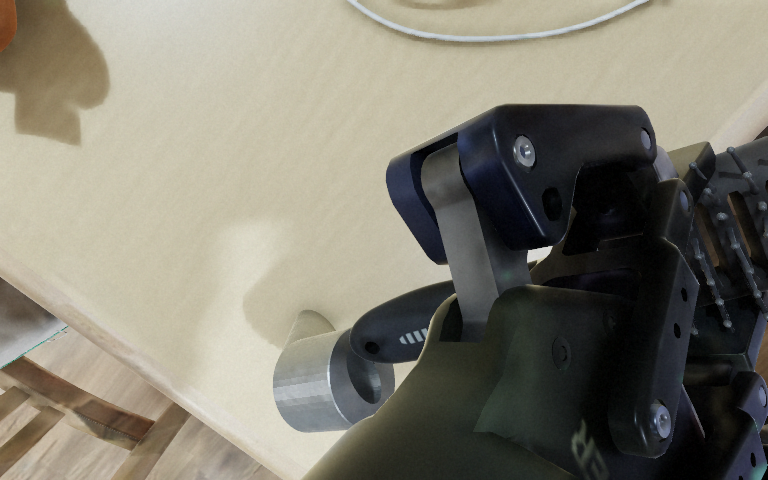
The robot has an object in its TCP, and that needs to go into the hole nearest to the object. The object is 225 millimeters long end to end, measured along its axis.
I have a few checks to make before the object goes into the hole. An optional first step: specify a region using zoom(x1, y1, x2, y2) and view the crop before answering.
zoom(260, 250, 460, 450)
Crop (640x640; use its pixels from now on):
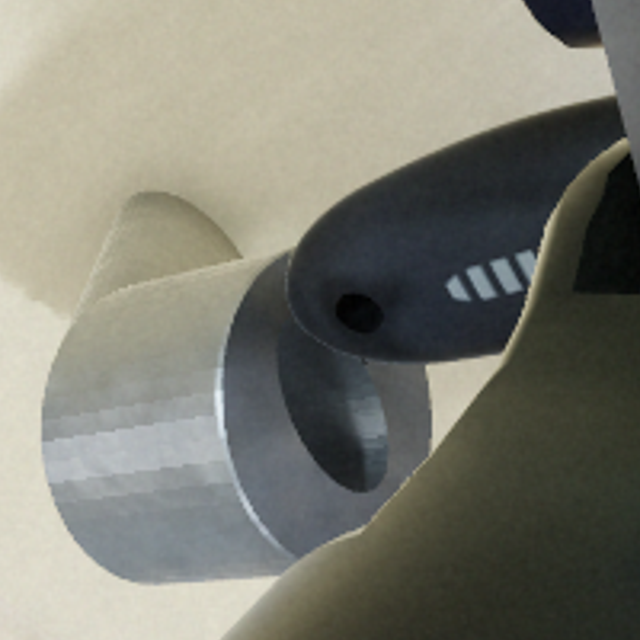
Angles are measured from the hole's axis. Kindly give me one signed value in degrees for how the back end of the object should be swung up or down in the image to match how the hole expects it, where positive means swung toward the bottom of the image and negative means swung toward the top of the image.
+5°
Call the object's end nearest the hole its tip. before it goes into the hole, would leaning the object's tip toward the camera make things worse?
yes
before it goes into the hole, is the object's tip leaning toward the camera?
yes
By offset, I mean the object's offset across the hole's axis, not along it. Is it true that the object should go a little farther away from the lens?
Yes
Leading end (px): (295, 308)
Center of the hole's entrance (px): (334, 402)
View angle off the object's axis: 56 deg
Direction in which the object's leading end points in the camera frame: [-0.82, 0.35, 0.45]
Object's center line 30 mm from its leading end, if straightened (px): (464, 273)
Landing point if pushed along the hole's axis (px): (281, 311)
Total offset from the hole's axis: 1.6 cm
